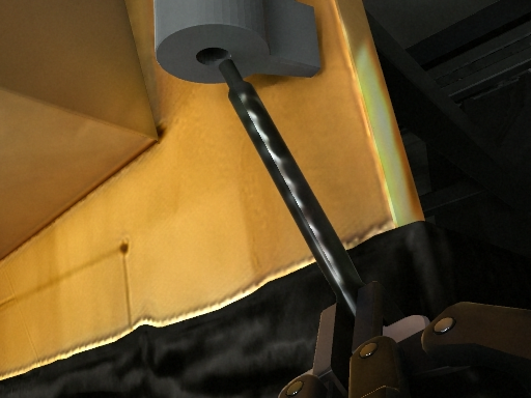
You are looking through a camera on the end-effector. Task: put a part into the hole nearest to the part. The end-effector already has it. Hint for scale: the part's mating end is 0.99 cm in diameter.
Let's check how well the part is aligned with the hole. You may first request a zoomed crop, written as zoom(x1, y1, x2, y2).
zoom(140, 20, 280, 160)
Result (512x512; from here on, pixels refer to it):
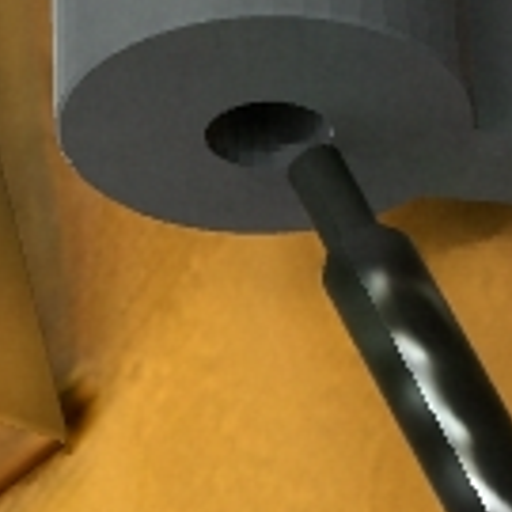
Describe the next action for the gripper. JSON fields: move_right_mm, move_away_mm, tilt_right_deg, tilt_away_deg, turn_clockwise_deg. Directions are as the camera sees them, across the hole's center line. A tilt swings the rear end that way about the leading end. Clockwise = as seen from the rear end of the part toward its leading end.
{"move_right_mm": -4.4, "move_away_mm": 0.3, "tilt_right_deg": -21, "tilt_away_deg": 8, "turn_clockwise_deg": 0}
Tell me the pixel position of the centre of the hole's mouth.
[268, 136]
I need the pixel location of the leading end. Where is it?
[313, 165]
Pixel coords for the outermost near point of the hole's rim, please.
[265, 101]
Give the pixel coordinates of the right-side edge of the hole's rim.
[332, 133]
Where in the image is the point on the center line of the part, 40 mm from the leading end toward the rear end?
[487, 482]
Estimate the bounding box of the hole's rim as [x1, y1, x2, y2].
[204, 101, 332, 168]
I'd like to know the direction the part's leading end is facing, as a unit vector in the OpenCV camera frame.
[-0.44, -0.83, 0.34]
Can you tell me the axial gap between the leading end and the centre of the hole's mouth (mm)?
4 mm
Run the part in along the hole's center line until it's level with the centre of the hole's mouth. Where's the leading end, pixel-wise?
[311, 133]
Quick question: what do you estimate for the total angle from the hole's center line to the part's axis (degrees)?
22°
